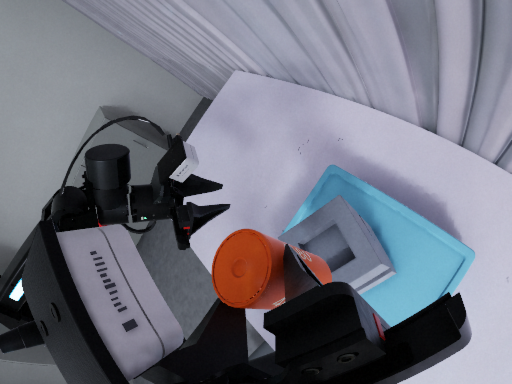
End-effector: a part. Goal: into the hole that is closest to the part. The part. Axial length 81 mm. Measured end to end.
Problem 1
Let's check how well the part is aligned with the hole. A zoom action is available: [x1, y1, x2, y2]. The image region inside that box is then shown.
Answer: [220, 180, 420, 380]
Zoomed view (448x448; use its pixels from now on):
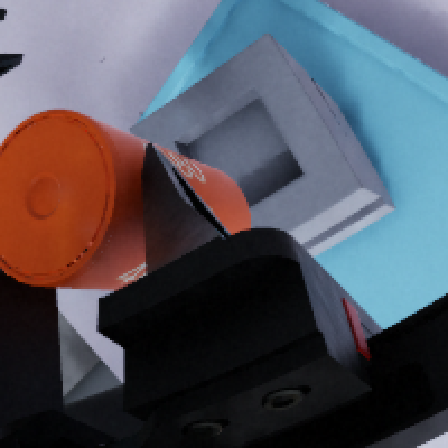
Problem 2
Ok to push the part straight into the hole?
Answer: No. Swing the part's tail end 3° down in the image and 4° closer to the camera, pivoting on its leading end. Shift the part 32.4 mm up in the image and 15.9 mm farther from the camera. Then slide it straight in.
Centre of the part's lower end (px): x=192, y=228
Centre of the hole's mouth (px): x=235, y=157
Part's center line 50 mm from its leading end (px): x=112, y=211
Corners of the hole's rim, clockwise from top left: x=173, y=140, x=254, y=86, x=304, y=174, x=215, y=228
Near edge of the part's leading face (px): x=249, y=241
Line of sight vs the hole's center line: 21°
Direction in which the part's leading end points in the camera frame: [0.62, 0.37, 0.69]
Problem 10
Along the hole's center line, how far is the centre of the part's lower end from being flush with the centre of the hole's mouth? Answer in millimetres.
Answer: Hard to tell at this size: roughly 63 to 93 mm. A closer look would settle it.
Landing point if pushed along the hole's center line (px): x=252, y=229
